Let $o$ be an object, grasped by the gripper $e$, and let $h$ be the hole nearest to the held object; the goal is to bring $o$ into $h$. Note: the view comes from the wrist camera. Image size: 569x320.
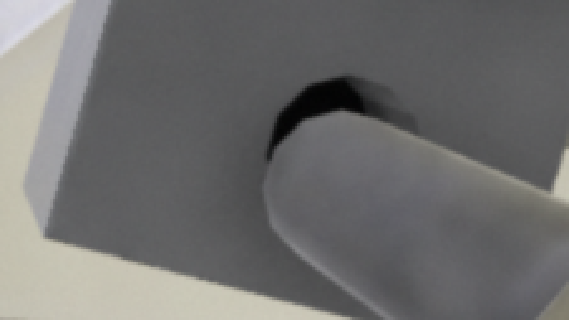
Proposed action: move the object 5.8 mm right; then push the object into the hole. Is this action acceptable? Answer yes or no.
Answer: No. Swing the object's rear end 4.4° left and 2.3° up in the image, pivoting on its leading end. Then make that move, and slide it straight in.
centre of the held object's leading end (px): (332, 184)
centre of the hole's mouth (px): (346, 155)
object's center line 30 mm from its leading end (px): (481, 269)
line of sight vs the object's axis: 19.1°
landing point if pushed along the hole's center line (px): (277, 151)
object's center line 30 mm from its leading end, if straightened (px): (443, 250)
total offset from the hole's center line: 5.9 mm
